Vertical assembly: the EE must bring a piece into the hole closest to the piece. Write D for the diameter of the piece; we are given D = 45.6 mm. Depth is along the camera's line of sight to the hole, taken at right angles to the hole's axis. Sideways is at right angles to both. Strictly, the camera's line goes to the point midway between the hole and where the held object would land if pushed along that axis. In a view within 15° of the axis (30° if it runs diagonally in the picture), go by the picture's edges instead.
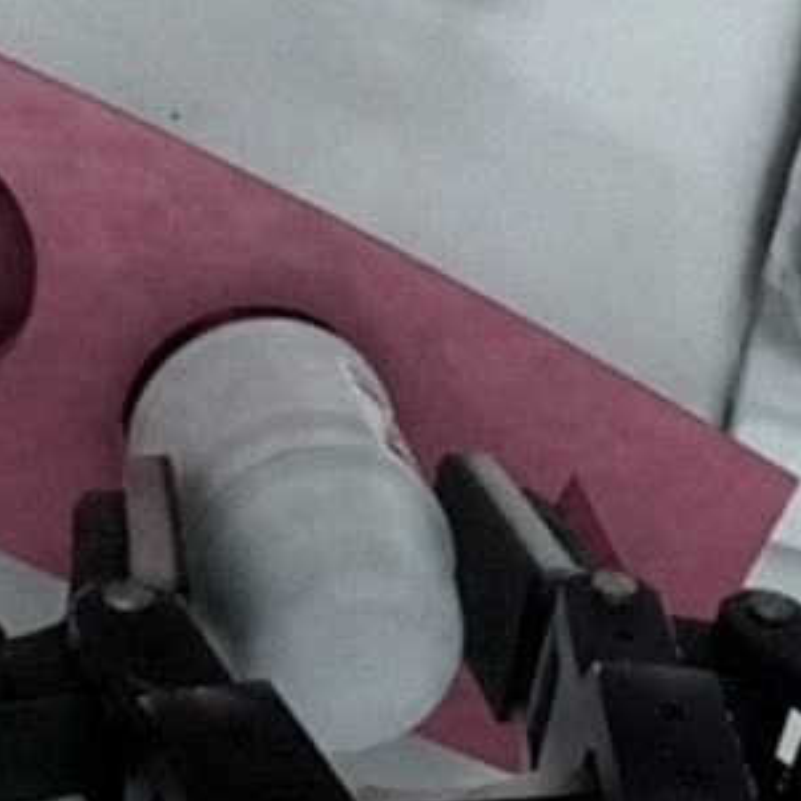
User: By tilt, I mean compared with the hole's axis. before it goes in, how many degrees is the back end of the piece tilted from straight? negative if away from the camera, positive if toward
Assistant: -6.7°

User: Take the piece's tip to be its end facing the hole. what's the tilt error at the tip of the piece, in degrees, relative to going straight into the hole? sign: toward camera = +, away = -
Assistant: +6.7°
